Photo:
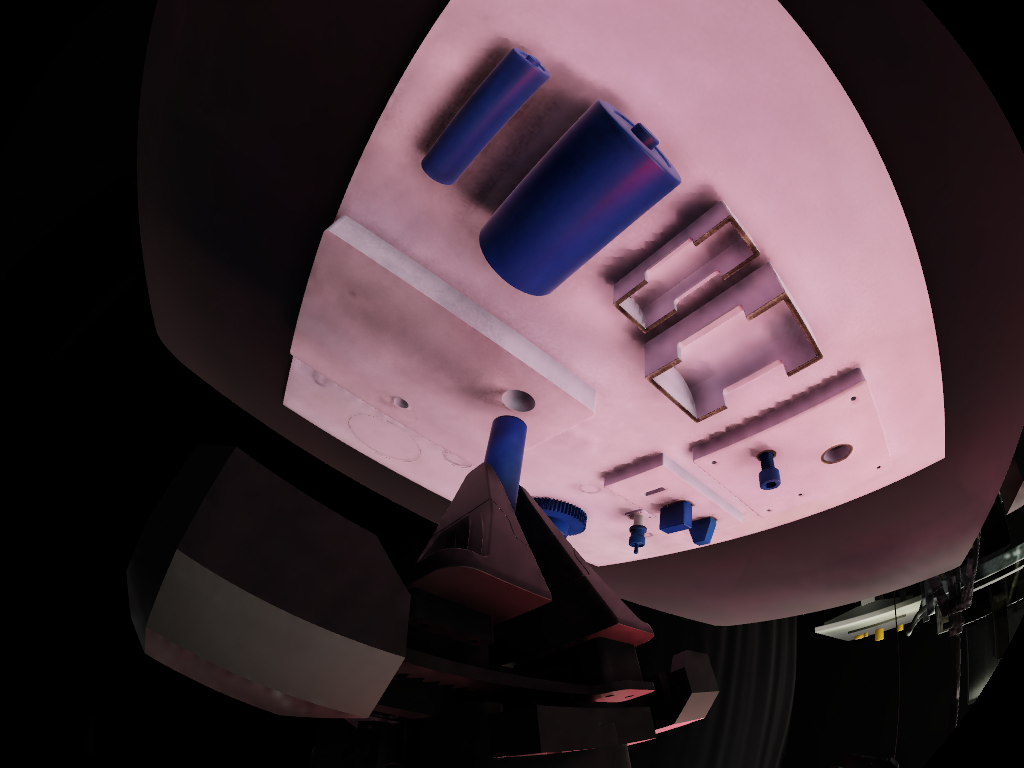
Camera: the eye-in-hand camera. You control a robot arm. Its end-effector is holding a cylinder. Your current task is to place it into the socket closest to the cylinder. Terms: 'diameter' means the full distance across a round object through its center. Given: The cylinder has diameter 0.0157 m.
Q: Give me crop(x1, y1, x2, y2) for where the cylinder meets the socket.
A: crop(440, 330, 610, 500)
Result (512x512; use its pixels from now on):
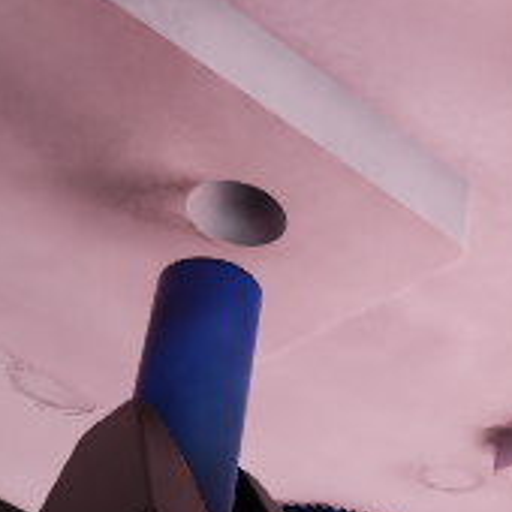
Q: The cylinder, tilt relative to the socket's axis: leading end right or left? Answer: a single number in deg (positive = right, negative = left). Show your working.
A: Leading end at x=210, y=288
20 mm back along its center line: x=189, y=402
If it were straight, that would be at x=176, y=404
The difference has a component of 11.9 px right
At about 7.29 px/mm, that's 11.9 / 7.29 = 1.6 mm
Its tail end leans asin(1.6 / 20) = 5° that way, so its leading end points left
Answer: -5
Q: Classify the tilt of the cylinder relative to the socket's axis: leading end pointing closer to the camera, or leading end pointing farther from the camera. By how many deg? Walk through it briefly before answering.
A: Leading end at x=210, y=288
20 mm back along its center line: x=189, y=402
If it were straight, that would be at x=176, y=404
The difference has a component of 5.6 px closer to the camera
At about 3.33 px/mm, that's 5.6 / 3.33 = 1.7 mm
Its tail end leans asin(1.7 / 20) = 5° that way, so its leading end points farther from the camera
Answer: 5 degrees farther
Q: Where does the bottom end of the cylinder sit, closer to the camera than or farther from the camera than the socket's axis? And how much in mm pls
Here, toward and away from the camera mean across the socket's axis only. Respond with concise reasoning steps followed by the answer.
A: Leading end at x=210, y=288, socket at x=236, y=214
Gap along the axis ≈ 21.8 mm
Pushed straight in, it lands at x=241, y=178
Its miss has a component of 36.8 px closer to the camera
Scale that way ≈ 3.8 px/mm
Offset = 36.8 / 3.8 = 9.7 mm
Answer: 9.7 mm closer
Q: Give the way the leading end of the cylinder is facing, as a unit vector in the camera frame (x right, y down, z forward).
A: [0.13, -0.71, 0.70]
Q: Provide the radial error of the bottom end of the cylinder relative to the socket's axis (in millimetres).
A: 9.7
